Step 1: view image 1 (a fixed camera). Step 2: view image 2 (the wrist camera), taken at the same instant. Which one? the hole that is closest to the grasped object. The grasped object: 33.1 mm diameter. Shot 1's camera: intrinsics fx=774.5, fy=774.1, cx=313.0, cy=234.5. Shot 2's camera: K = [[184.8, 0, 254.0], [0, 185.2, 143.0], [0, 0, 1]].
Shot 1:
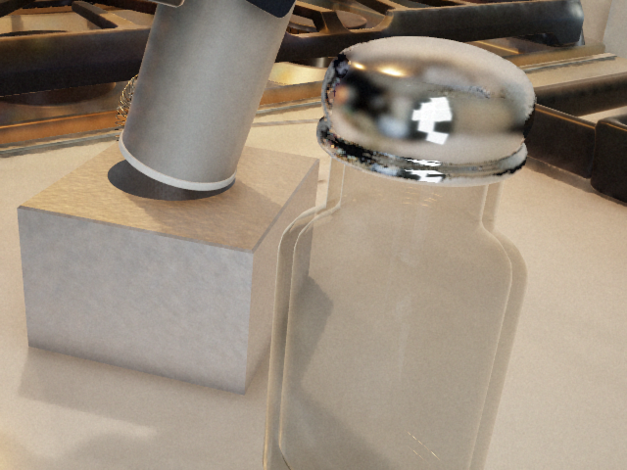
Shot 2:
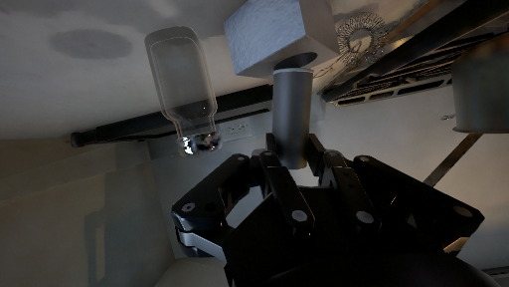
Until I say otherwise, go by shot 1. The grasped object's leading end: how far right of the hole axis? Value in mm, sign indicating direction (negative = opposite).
1.5
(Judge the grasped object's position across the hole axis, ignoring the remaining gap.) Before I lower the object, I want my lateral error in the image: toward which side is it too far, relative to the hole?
The right.
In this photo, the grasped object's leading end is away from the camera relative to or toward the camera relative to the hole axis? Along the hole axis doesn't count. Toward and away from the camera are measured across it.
Toward
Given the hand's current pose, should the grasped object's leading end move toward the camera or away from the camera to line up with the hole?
Away
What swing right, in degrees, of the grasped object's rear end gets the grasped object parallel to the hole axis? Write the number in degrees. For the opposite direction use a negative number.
-14
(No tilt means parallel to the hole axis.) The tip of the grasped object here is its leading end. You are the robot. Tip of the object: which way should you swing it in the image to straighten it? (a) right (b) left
a
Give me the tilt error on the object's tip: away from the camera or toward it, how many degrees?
Away from the camera, 8°
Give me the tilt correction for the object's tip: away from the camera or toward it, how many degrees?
Toward the camera, 8°
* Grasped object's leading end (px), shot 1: (177, 157)
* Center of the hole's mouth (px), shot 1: (172, 175)
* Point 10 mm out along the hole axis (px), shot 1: (172, 142)
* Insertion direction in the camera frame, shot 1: [-0.09, 0.90, 0.43]
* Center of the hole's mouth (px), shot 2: (295, 62)
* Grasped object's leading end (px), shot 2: (293, 71)
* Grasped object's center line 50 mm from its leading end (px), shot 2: (290, 131)
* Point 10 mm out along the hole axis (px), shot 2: (297, 75)
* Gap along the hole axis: 6.3 mm
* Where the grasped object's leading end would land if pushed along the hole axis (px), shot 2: (291, 63)
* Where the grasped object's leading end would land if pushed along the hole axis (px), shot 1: (177, 179)
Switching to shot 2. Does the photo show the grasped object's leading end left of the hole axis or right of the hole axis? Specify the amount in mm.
Left, 2.9 mm
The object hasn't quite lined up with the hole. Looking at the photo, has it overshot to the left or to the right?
It has overshot to the left.
